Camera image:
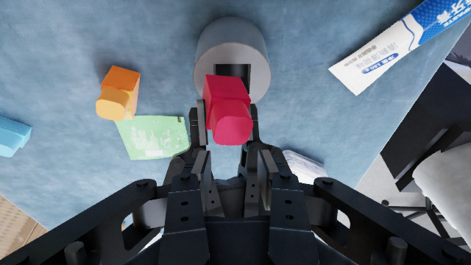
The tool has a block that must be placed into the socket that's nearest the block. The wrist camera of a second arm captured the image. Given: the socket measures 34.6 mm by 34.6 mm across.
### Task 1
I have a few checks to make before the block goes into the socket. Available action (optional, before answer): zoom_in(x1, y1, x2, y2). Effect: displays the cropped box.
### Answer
zoom_in(140, 10, 280, 150)
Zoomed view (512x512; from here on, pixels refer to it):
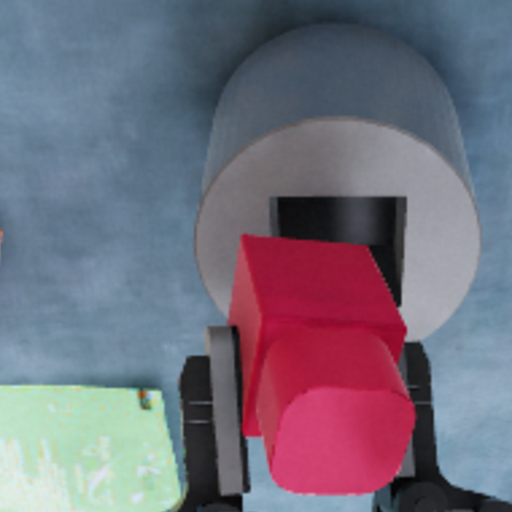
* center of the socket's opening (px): (338, 255)
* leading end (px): (295, 296)
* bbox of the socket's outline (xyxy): [268, 195, 407, 309]
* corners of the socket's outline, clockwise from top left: (268, 196), (407, 195), (401, 308), (275, 309)
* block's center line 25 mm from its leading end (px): (313, 353)
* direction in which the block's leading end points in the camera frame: [-0.21, -0.63, 0.74]
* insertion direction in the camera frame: [-0.02, -0.72, 0.69]
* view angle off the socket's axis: 34 deg
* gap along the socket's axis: 19 mm
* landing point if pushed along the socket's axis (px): (296, 253)
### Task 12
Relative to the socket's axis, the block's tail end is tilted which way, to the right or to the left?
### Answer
right
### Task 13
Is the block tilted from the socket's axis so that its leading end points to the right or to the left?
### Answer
left
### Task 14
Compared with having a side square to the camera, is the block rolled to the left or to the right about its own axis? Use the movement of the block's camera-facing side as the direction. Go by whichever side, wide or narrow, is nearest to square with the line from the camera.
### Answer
right
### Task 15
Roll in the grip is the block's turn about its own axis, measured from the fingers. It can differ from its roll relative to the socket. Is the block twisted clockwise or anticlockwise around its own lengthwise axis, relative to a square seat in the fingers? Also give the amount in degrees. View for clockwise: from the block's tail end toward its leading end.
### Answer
9 deg clockwise
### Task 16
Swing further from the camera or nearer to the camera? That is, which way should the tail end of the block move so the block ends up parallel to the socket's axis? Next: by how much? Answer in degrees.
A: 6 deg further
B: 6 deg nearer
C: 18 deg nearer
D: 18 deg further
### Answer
A
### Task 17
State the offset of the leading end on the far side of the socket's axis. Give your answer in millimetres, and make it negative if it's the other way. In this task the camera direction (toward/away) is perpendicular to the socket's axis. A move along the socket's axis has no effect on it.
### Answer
0
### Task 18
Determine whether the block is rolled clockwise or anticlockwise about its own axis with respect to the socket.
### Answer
clockwise
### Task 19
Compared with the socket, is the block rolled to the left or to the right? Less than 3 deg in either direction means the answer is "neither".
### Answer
right
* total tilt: 12 deg
